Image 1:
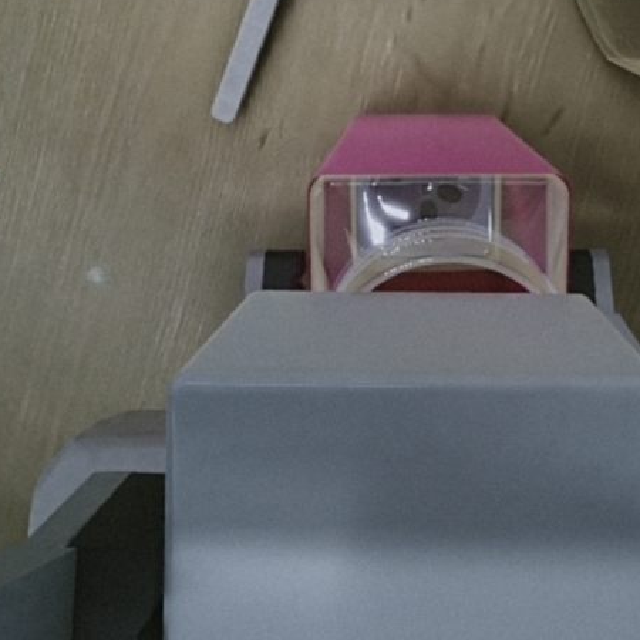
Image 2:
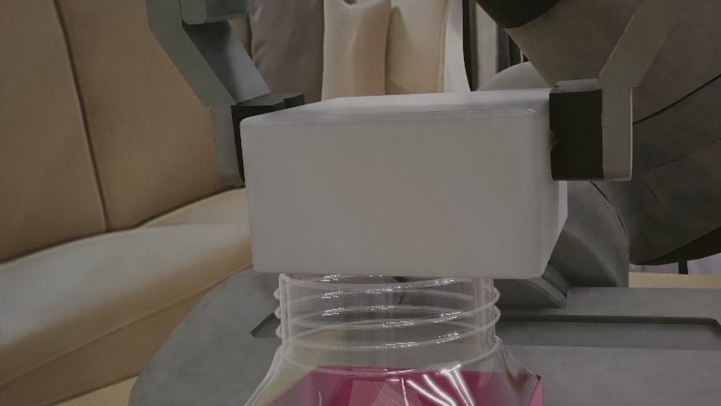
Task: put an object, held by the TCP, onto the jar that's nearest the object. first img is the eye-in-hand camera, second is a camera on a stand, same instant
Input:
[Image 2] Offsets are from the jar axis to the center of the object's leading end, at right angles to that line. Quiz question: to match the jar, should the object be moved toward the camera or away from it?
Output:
Toward it
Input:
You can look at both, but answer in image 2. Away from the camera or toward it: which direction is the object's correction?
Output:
Toward the camera.
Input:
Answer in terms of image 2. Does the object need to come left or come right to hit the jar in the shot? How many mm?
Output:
Left, 8.2 mm
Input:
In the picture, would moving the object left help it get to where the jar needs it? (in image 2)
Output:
Yes
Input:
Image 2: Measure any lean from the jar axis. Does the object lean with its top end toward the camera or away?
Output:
toward
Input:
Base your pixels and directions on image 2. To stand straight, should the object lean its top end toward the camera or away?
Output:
away
